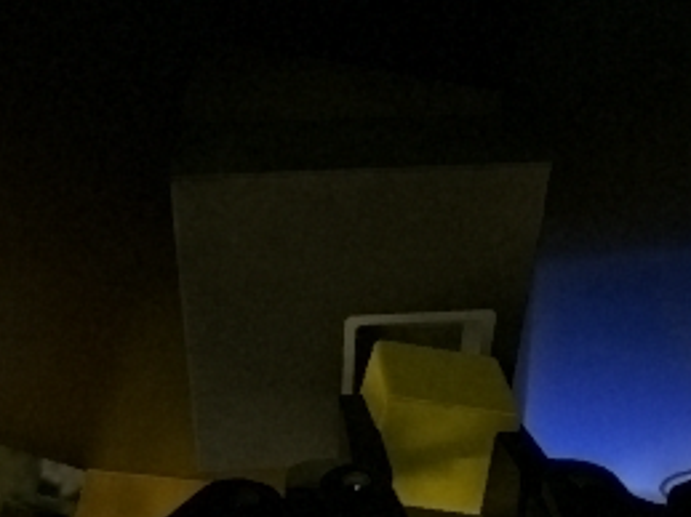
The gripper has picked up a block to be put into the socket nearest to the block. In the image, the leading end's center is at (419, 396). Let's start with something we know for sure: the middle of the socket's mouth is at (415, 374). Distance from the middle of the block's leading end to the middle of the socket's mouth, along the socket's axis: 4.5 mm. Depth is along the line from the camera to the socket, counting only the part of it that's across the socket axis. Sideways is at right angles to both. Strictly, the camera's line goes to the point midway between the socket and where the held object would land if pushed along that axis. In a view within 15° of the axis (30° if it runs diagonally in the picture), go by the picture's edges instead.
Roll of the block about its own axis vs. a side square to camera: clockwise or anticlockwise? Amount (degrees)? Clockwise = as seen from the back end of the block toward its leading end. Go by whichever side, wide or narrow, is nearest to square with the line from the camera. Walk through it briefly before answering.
Across its leading end, its midline runs from (359, 387) to (478, 404)
Square to the camera, that would run from (360, 411) to (481, 380)
So it's rolled about 28° clockwise
So: 28° clockwise
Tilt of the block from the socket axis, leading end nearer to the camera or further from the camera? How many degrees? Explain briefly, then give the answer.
If it were straight, the block would be seen about 40° from end-on
It's seen about 38° from end-on
Its back end leans 40 - 38 = 2° nearer to the camera, so its leading end points further from the camera
So: 2° further
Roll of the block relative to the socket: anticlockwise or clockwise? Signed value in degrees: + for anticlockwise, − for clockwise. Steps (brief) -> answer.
Across its leading end, its midline runs from (359, 387) to (478, 404)
Matched to the socket, that would run from (358, 397) to (481, 395)
So it's rolled about 11° clockwise
So: -11
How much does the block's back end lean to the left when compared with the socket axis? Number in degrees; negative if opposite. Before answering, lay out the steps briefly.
Leading end at (419, 396)
20 mm back along its center line: (435, 454)
If it were straight, that would be at (441, 455)
The difference has a component of 4.9 px to the left
At about 4.94 px/mm, that's 4.9 / 4.94 = 1.0 mm
Its back end leans asin(1.0 / 20) = 3° that way, so its leading end points to the right
So: 3
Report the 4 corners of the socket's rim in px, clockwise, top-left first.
(355, 325), (484, 319), (470, 418), (351, 425)
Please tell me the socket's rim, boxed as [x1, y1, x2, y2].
[351, 319, 484, 425]
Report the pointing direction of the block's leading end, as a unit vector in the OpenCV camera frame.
[-0.01, -0.51, 0.86]
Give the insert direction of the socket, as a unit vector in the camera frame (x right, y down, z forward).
[-0.06, -0.52, 0.85]
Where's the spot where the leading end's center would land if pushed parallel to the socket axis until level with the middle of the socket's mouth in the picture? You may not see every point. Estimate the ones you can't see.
(415, 384)
